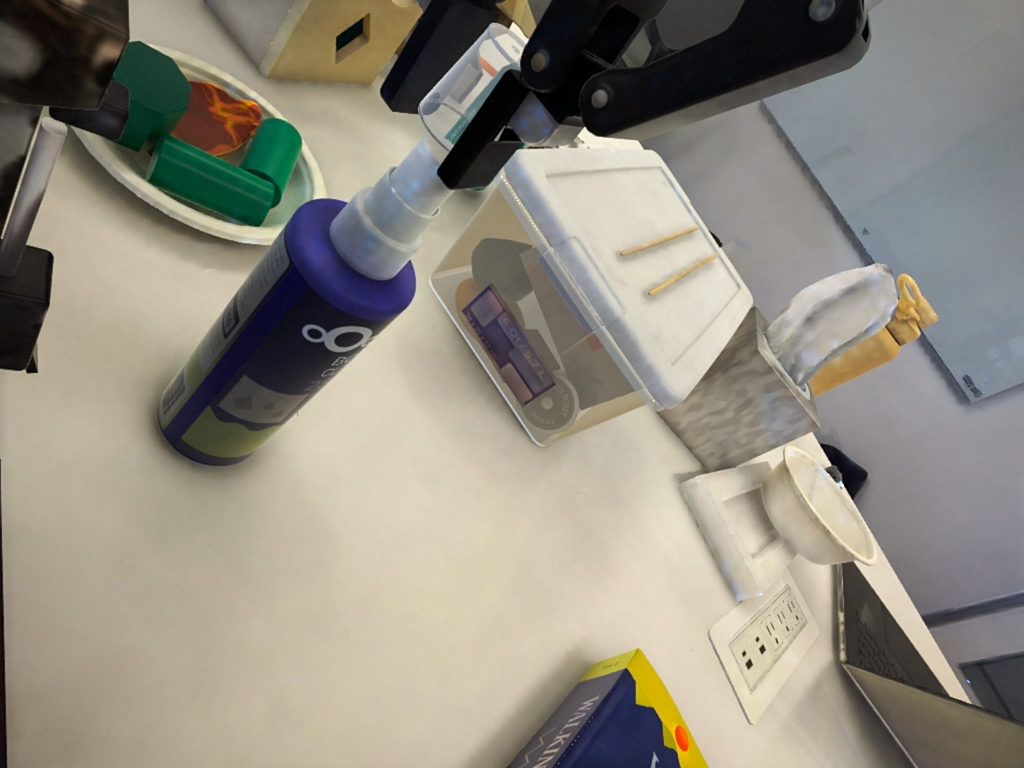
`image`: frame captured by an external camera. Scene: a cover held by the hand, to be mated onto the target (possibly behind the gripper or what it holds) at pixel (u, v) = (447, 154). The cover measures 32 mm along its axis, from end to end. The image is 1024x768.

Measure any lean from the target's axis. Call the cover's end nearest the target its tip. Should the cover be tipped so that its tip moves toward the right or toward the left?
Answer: Its tip should move toward the left.
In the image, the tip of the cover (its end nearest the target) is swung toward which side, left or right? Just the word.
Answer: right
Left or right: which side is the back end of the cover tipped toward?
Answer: Left
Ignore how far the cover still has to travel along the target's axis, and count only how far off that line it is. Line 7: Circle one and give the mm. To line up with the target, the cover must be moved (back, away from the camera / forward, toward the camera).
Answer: Forward, toward the camera, 6.8 mm
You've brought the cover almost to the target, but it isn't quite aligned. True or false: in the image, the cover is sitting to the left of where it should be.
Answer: True
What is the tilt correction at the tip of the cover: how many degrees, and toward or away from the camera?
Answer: 3° toward the camera
